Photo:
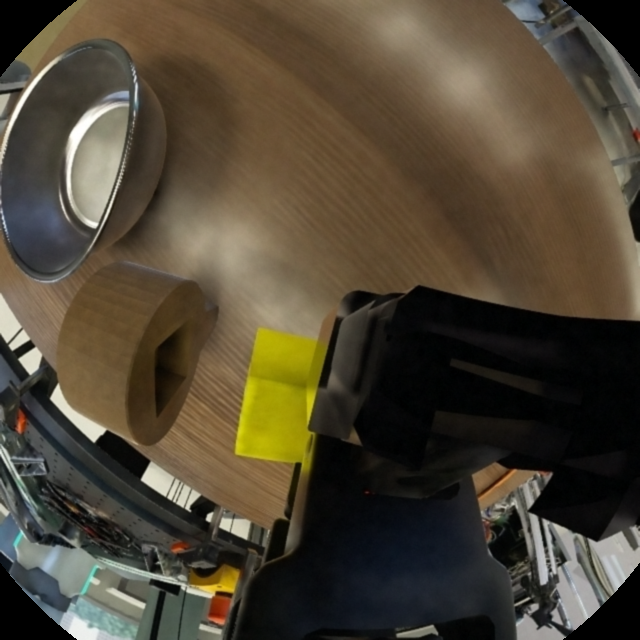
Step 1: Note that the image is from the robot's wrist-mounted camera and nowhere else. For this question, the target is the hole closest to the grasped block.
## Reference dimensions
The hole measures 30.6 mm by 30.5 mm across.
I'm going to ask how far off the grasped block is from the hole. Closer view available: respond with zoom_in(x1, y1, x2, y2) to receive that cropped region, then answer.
zoom_in(0, 170, 390, 560)
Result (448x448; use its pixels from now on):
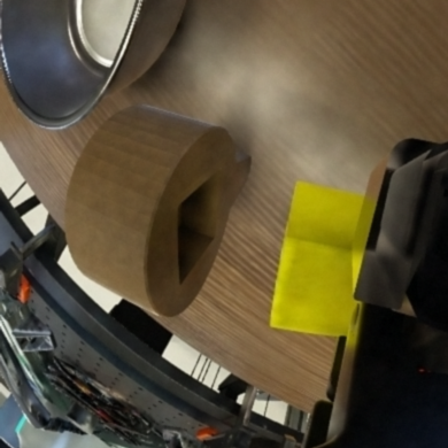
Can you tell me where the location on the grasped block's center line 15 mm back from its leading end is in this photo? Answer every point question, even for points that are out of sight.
(336, 262)
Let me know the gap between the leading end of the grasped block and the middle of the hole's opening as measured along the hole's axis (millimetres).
30.8 mm
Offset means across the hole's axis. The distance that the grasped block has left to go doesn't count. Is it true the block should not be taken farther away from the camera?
No
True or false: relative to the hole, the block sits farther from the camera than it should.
False
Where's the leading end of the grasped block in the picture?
(281, 251)
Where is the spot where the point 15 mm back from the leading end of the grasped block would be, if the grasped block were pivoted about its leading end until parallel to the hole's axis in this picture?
(336, 266)
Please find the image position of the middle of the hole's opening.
(199, 224)
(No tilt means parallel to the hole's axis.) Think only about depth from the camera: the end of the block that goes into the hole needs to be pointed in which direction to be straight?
Away from the camera
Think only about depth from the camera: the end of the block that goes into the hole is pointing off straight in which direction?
Toward the camera
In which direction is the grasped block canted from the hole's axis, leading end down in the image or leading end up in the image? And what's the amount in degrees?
Down, 5 degrees
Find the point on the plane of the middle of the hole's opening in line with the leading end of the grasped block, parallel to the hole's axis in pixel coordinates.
(178, 216)
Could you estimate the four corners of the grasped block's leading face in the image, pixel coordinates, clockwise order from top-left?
(296, 179), (268, 328), (279, 258), (284, 238)
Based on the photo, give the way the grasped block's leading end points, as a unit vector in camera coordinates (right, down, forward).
[-0.95, -0.23, -0.21]
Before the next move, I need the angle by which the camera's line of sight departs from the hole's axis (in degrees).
70 degrees
